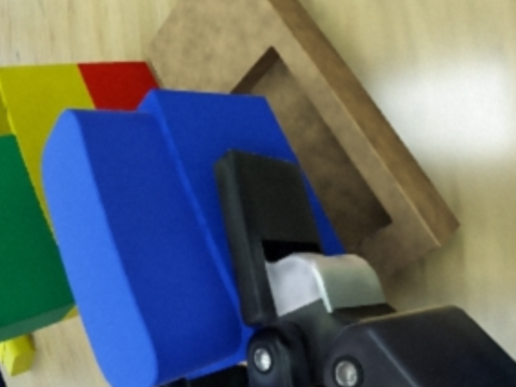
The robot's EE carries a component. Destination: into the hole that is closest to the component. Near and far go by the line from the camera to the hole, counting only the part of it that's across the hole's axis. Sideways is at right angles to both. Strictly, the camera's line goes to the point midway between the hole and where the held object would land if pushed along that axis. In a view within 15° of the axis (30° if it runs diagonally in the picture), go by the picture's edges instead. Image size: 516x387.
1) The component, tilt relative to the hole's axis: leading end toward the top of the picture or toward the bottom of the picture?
down

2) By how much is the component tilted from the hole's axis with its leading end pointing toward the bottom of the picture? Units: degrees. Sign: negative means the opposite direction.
+8

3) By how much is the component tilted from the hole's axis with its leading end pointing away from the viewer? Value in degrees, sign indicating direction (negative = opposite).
-1

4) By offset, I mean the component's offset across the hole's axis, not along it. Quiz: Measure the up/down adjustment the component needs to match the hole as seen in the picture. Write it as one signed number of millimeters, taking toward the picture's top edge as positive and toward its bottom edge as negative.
+14.3 mm

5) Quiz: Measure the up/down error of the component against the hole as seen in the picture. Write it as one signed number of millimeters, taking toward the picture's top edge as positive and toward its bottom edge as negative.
-14.3 mm

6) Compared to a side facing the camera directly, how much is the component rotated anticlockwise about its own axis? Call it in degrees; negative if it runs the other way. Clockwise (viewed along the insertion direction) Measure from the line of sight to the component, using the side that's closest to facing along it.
+18
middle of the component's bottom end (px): [277, 217]
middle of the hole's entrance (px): [294, 159]
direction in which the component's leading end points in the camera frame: [0.65, 0.05, 0.76]
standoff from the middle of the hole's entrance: 15.5 mm
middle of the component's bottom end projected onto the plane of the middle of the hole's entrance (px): [308, 204]
